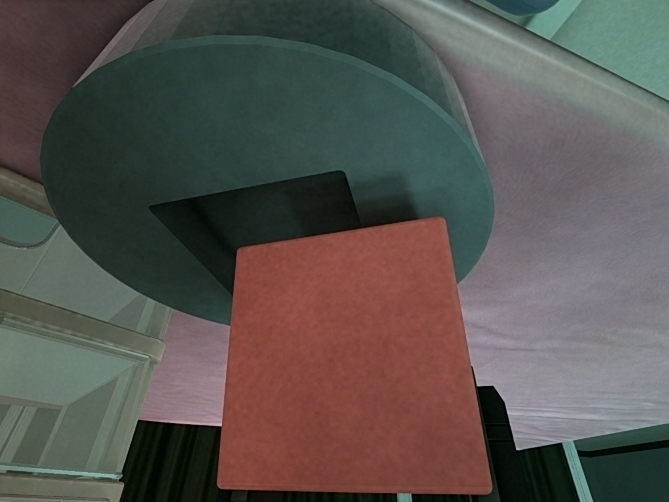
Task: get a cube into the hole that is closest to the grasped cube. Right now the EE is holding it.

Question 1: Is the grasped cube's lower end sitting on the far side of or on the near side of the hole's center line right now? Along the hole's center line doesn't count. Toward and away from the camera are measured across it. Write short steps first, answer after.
Leading end at (356, 269), hole at (279, 252)
Gap along the axis ≈ 9.7 mm
Pushed straight in, it lands at (356, 249)
Its miss has a component of 7.2 px to the near side
Scale that way ≈ 1.4 px/mm
Offset = 7.2 / 1.4 = 5.1 mm
Answer: Near side

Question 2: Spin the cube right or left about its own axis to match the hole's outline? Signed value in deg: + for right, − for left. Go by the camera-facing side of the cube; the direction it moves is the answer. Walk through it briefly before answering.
Across its leading end, its midline runs from (277, 279) to (445, 257)
Matched to the hole, that would run from (276, 278) to (445, 258)
So it's rolled about 1° left
Answer: 1

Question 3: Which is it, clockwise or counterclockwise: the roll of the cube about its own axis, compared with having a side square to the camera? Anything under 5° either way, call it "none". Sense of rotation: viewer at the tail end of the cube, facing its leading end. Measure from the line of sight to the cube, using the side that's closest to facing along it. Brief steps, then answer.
Across its leading end, its midline runs from (277, 279) to (445, 257)
Square to the camera, that would run from (271, 273) to (443, 264)
So it's rolled about 12° counterclockwise
Answer: Counterclockwise

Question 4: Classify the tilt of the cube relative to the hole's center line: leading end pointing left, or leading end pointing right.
Left

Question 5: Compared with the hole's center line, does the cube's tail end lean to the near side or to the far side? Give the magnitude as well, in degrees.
12° to the far side

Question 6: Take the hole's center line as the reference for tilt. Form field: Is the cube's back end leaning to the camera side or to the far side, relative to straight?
The back end leans 12° to the far side.

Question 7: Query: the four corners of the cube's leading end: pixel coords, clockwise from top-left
(234, 246), (444, 212), (446, 286), (305, 301)

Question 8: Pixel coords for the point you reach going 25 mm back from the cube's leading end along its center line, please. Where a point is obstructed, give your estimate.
(360, 331)

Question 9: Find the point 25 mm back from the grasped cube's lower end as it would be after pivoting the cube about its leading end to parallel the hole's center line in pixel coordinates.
(357, 327)
